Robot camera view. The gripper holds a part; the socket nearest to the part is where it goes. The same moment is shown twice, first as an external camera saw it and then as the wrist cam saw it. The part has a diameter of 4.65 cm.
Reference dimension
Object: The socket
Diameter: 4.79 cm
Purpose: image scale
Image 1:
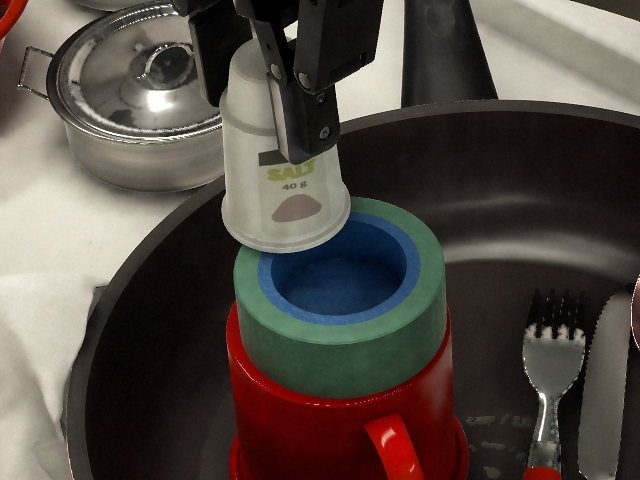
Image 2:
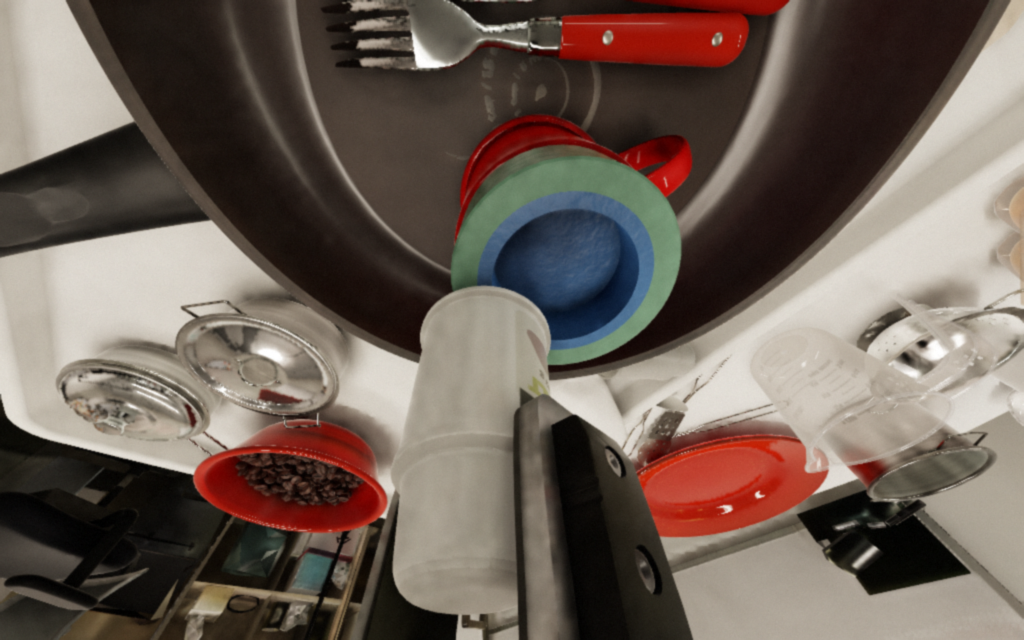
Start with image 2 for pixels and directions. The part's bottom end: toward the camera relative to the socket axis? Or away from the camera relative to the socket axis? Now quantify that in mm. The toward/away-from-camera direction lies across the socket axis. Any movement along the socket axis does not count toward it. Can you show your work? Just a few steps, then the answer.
Image 2: leading end at [486, 340], socket at [564, 283]
Image 1: leading end at [286, 209], socket at [338, 266]
Let g be the gap along the axis, d the offset away from image 2's camera, and s the offset to the right in image 2
s ≈ -29.1 mm
In image 2 it looks 9.7 mm out along the axis: 0.51 g + 0.83 d + 0.24 s = 9.7
In image 1 it looks 22.1 mm out along the axis: 0.72 g + 0.05 d - 0.69 s = 22.1
Solving: g = 1.5 mm, d = 19.2 mm
Final answer: Away, 19.2 mm

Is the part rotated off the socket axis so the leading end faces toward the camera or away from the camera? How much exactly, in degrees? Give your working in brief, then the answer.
If it were straight, the part would be seen about 39° from end-on
It's seen about 40° from end-on
Its back end leans 40 - 39 = 1° away from the camera, so its leading end points toward the camera
Final answer: Toward, 1 degree

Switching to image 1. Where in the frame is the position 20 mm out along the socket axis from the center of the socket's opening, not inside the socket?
[335, 225]

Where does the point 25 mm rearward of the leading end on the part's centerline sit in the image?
[280, 157]

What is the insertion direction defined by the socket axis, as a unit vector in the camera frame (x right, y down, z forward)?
[0.06, 0.72, 0.69]

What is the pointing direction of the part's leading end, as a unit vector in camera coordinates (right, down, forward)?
[0.07, 0.73, 0.68]

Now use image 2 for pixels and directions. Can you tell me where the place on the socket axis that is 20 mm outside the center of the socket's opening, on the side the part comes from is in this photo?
[577, 318]

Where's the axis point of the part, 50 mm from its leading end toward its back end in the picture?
[477, 478]

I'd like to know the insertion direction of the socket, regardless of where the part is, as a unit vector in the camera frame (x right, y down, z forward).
[-0.03, -0.58, 0.82]

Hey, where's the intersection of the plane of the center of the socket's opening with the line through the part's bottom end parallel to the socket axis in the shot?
[486, 338]

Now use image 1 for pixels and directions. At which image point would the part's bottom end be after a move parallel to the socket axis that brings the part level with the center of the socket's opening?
[286, 211]

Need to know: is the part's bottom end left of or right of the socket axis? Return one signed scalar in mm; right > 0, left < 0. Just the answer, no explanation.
-16.8
